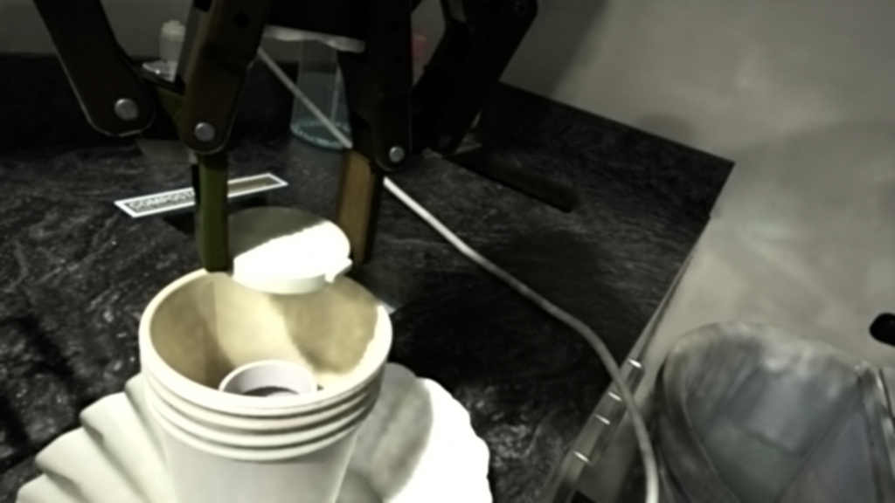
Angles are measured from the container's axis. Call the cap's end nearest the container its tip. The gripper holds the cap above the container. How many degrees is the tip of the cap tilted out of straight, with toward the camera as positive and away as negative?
-3°
